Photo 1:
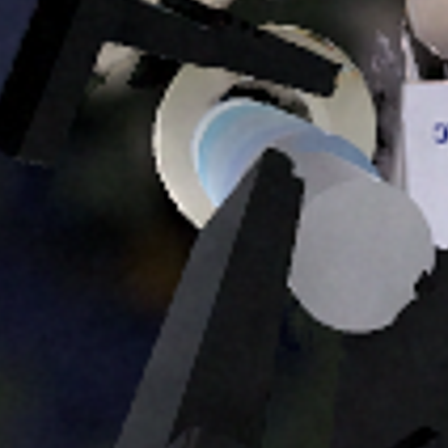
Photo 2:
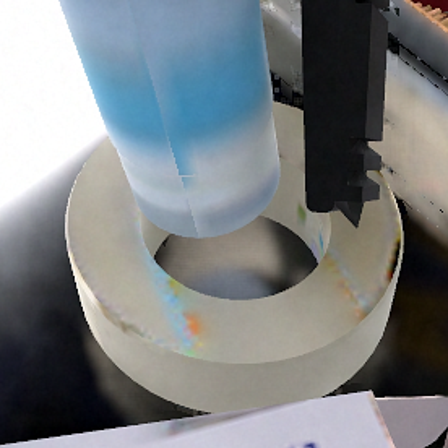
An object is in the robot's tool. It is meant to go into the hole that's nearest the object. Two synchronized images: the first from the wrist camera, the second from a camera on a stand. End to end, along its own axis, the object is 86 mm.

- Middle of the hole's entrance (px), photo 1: (268, 135)
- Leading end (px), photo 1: (240, 149)
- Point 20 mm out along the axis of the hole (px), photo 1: (285, 134)
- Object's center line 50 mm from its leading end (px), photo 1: (290, 193)
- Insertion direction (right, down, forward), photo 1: [-0.11, 0.00, 0.99]
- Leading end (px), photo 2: (206, 175)
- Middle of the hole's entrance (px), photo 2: (236, 220)
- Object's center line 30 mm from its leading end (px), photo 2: (167, 23)
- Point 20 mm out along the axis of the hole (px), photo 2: (234, 125)
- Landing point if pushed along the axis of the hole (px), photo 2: (207, 188)
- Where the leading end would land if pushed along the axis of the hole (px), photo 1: (238, 148)
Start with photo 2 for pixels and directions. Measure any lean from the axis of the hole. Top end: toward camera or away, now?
toward
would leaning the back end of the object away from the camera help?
yes
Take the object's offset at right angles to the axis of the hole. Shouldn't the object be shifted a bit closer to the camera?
Yes
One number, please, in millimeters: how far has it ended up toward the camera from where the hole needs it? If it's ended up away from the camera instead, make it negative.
-6 mm
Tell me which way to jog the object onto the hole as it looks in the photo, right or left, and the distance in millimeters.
Right, 4 millimeters
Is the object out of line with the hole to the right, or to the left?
left
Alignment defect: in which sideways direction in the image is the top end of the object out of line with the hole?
Left
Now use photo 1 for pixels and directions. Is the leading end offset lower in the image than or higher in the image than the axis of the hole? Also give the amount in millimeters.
Lower, 3 mm
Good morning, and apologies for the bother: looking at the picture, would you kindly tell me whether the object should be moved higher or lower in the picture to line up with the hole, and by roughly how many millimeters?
Higher, by 3 mm
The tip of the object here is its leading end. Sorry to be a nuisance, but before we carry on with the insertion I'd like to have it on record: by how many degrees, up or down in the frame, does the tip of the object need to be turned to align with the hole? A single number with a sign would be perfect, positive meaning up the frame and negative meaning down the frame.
-7°
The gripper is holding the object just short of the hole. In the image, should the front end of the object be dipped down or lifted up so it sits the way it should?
down
